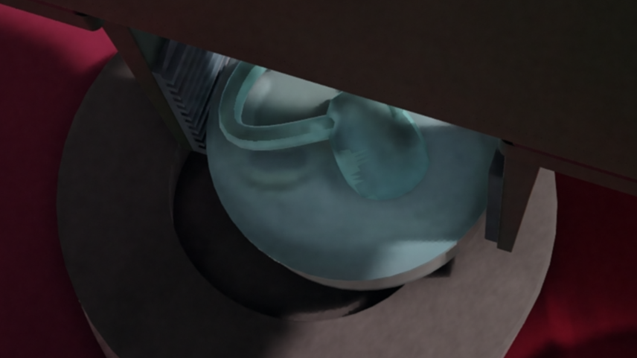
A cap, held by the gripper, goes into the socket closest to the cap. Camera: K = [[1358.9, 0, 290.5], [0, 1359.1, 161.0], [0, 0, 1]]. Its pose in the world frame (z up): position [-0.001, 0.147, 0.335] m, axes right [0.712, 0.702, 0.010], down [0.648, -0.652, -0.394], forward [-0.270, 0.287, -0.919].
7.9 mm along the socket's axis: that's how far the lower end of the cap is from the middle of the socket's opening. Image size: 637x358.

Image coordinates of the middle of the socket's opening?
(307, 187)
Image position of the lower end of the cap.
(364, 157)
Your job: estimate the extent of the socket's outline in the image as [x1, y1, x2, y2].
[169, 64, 445, 321]
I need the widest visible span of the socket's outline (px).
277
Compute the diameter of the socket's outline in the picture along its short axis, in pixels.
256
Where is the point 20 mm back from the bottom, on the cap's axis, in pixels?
(355, 133)
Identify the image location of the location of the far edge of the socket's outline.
(320, 64)
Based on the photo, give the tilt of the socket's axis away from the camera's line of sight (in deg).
22
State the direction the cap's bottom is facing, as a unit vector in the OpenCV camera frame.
[0.15, 0.26, 0.95]
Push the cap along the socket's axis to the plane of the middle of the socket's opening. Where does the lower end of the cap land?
(362, 170)
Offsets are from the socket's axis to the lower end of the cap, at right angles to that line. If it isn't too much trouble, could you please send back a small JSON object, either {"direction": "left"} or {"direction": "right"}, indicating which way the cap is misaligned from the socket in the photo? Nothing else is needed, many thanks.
{"direction": "right"}
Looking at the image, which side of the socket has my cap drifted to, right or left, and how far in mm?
Right, 12.8 mm
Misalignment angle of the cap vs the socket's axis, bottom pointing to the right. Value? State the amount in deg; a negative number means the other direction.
8
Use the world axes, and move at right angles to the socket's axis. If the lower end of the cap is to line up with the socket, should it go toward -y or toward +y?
-y
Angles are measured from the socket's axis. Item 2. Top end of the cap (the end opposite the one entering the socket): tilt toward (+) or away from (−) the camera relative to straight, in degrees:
9°
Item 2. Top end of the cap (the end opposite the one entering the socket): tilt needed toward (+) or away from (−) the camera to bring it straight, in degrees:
-9°
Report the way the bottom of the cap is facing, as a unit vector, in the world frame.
[0.02, 0.21, -0.98]
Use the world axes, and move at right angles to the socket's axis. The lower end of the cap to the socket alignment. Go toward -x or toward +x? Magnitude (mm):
6.4 mm -x
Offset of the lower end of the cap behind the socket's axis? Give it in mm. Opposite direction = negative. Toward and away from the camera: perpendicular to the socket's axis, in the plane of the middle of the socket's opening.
5.9
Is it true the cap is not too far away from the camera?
No
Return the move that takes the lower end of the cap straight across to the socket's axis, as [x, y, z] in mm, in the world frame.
[-6.4, -12.6, 0.0]
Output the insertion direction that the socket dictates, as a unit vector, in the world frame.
[0.00, 0.00, -1.00]
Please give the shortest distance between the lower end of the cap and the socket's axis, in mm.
14.1
